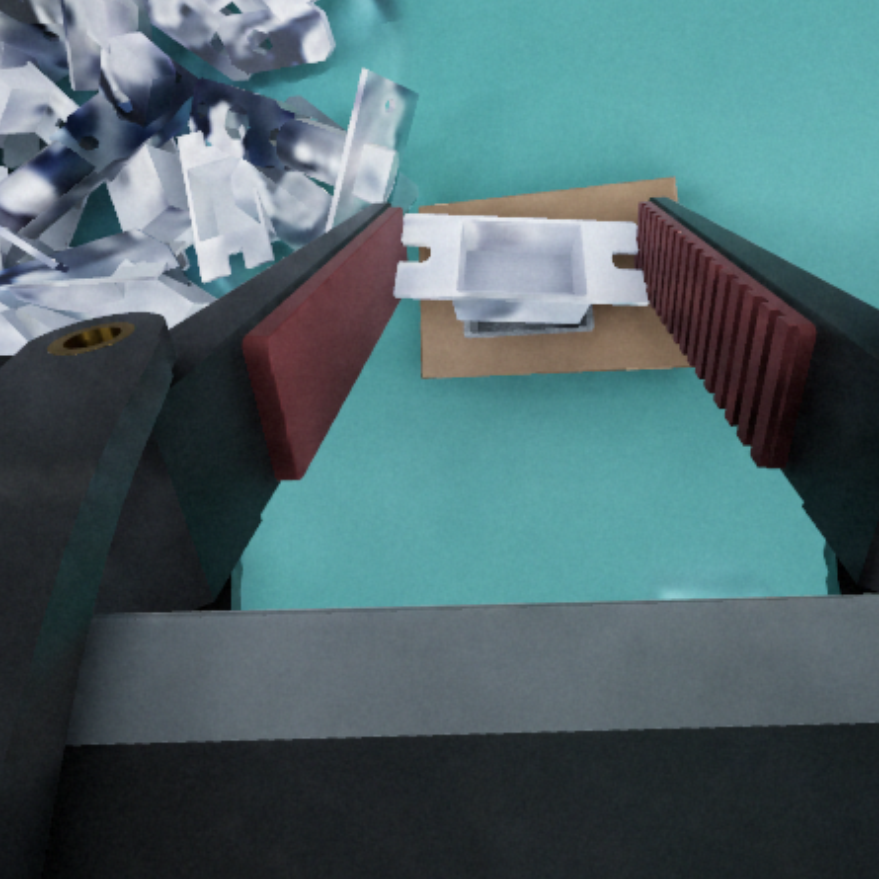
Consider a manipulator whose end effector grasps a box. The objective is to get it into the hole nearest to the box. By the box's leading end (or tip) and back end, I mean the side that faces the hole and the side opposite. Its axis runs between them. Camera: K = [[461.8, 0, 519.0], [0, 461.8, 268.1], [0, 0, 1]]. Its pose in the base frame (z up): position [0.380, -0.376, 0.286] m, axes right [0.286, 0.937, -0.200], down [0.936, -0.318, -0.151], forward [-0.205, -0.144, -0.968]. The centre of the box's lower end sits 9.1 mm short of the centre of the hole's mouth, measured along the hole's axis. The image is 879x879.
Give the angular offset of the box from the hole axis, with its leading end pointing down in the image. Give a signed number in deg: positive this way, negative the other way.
24
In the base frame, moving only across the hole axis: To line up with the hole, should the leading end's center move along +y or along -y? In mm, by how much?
0.2 mm +y
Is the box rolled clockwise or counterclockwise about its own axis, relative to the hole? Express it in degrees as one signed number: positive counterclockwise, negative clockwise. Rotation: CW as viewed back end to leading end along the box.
-1
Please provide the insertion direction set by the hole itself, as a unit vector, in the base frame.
[0.00, 0.00, -1.00]
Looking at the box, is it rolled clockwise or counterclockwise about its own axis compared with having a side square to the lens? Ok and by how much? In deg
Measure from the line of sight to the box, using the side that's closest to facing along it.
6° counterclockwise
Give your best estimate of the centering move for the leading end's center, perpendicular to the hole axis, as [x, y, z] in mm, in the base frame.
[-0.6, 0.2, 0.0]
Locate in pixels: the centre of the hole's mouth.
[524, 287]
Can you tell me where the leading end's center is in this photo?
[518, 285]
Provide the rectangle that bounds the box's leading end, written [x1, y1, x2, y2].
[456, 249, 580, 325]
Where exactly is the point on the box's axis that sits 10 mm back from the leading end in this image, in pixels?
[521, 266]
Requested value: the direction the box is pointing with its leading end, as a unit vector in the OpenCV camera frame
[-0.07, 0.55, 0.84]
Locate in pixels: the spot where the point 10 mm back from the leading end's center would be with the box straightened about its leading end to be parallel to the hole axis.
[510, 281]
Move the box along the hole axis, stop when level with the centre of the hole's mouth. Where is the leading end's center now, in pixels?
[524, 289]
